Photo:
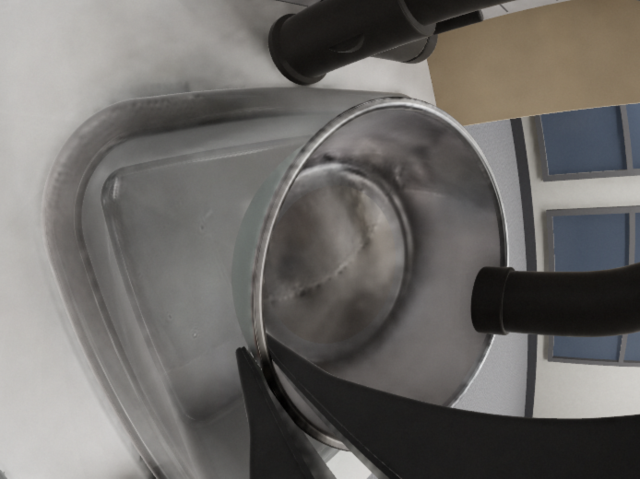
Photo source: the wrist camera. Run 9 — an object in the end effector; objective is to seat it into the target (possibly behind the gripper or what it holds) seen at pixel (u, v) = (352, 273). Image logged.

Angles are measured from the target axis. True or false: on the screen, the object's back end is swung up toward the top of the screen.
False
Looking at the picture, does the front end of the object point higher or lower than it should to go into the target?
higher
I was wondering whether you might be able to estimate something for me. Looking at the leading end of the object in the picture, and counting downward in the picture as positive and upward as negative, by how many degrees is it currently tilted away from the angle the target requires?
-4°
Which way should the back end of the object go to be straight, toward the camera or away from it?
Away from the camera, by 10°.
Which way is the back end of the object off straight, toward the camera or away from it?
Toward the camera, by 10°.
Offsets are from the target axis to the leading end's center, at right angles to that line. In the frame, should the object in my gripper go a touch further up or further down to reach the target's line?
down
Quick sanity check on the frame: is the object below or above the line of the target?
Above
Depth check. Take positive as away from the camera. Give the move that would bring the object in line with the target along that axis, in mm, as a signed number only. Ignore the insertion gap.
+24
